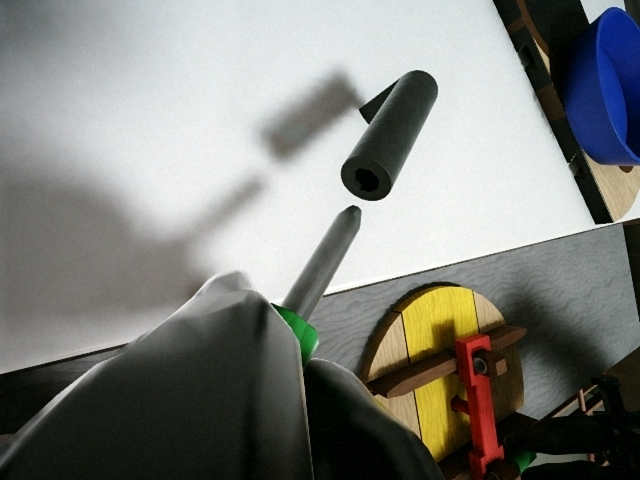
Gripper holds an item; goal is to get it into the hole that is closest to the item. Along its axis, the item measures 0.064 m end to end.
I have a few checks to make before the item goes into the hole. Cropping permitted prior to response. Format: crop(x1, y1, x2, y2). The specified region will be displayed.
crop(250, 150, 440, 340)
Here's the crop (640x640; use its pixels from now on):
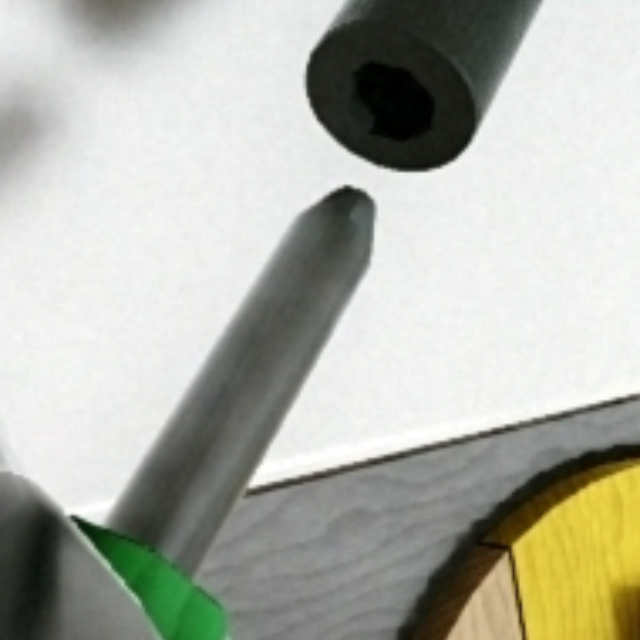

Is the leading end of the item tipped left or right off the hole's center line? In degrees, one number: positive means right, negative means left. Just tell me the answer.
1

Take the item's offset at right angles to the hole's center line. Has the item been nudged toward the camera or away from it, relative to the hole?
Away from it

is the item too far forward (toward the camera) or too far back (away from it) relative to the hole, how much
too far back, 6 mm
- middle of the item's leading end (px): [355, 201]
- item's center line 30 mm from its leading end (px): [190, 480]
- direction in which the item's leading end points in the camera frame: [0.45, -0.71, 0.54]
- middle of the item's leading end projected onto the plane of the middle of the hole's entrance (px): [383, 152]
